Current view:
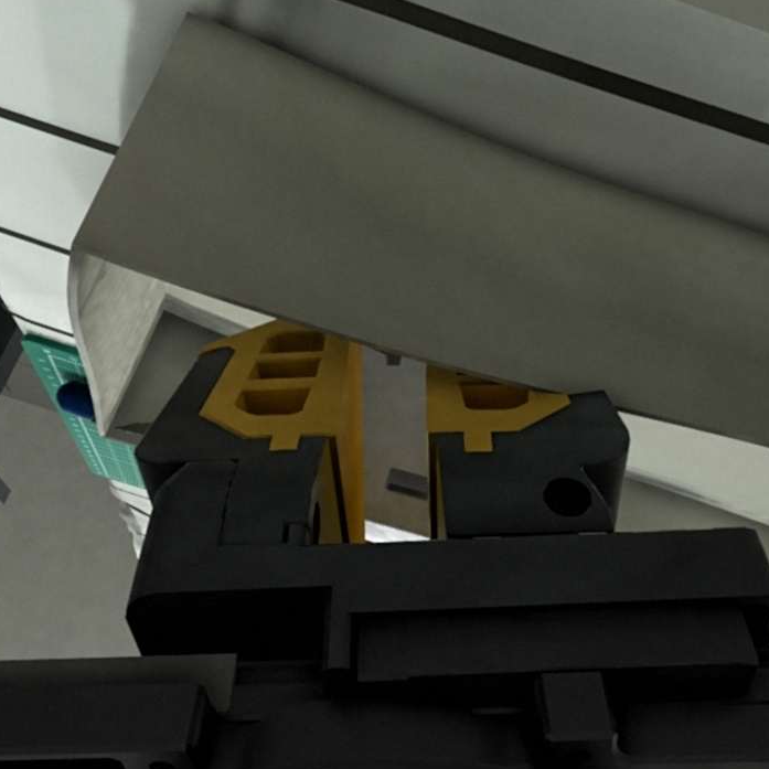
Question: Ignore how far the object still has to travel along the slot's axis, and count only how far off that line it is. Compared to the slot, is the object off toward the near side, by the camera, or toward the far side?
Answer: Toward the far side, 19.1 mm.
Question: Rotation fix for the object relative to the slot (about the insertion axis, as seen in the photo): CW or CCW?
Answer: CW
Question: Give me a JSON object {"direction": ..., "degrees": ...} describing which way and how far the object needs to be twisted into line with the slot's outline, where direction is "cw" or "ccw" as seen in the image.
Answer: {"direction": "cw", "degrees": 16}
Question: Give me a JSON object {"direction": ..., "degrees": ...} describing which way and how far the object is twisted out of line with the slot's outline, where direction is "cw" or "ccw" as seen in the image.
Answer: {"direction": "ccw", "degrees": 16}
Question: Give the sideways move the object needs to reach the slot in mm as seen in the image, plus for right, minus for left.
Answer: +7.4 mm
